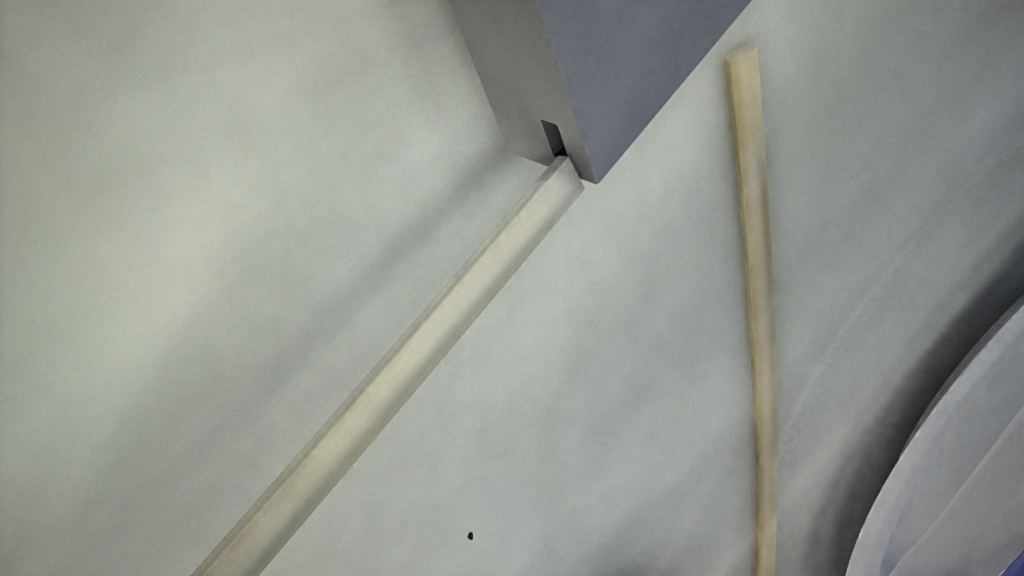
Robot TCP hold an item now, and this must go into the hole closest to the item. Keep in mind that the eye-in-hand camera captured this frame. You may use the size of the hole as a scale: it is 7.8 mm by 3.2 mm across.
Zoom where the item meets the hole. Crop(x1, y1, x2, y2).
crop(450, 40, 710, 300)
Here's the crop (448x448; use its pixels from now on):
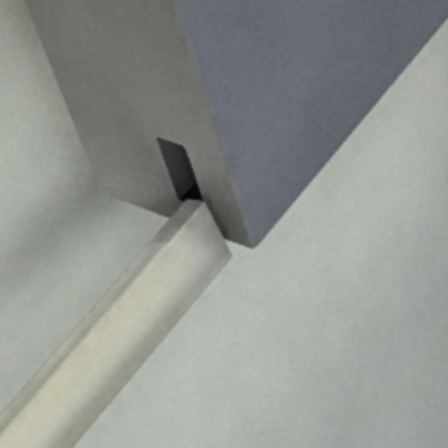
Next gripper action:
Swing the item's back end 4° away from the camera, pivoting on its leading end. Turn it 14° clockwise, as seen from its back end. Move the item 4.9 mm left and 2.2 mm towards the camera. Then push it straight in.
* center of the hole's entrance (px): [181, 173]
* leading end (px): [209, 228]
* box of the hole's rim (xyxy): [155, 136, 206, 210]
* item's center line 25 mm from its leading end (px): [34, 427]
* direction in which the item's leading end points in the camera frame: [0.59, -0.69, 0.42]
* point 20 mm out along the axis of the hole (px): [38, 337]
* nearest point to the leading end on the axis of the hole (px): [174, 181]
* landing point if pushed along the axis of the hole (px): [216, 220]
